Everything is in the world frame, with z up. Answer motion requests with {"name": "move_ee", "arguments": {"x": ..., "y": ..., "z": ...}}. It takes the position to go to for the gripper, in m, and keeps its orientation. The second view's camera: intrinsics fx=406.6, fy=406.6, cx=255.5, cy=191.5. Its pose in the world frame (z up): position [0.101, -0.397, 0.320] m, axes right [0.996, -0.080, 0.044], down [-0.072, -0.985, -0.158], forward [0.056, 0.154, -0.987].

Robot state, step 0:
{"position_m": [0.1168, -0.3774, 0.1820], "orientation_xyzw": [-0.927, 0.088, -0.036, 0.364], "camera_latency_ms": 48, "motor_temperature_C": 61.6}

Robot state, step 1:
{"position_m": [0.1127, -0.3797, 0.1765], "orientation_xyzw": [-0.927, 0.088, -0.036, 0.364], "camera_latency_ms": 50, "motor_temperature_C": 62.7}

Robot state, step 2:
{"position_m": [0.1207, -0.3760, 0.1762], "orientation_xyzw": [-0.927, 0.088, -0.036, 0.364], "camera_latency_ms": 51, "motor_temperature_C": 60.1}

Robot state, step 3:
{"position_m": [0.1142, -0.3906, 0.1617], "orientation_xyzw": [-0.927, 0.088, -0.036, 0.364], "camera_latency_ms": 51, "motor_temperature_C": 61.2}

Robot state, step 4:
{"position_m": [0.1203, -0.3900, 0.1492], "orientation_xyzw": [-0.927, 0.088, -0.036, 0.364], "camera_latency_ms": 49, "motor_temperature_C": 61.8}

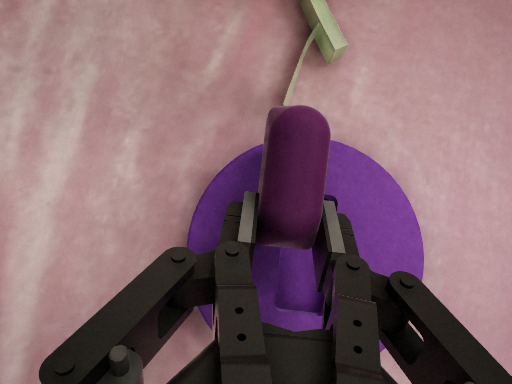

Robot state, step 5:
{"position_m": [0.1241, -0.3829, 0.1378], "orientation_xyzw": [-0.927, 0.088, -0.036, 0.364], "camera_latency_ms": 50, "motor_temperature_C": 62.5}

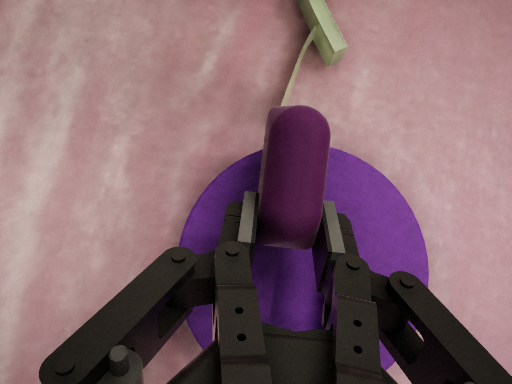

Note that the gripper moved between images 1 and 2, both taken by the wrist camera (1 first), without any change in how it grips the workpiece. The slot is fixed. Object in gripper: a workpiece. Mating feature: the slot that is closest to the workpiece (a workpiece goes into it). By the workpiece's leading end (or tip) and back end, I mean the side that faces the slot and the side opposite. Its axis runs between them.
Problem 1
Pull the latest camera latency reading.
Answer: 50 ms

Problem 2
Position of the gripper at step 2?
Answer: [0.1207, -0.3760, 0.1762]

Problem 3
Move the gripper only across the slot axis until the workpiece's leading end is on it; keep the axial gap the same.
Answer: {"name": "move_ee", "arguments": {"x": 0.1304, "y": -0.4253, "z": 0.1378}}
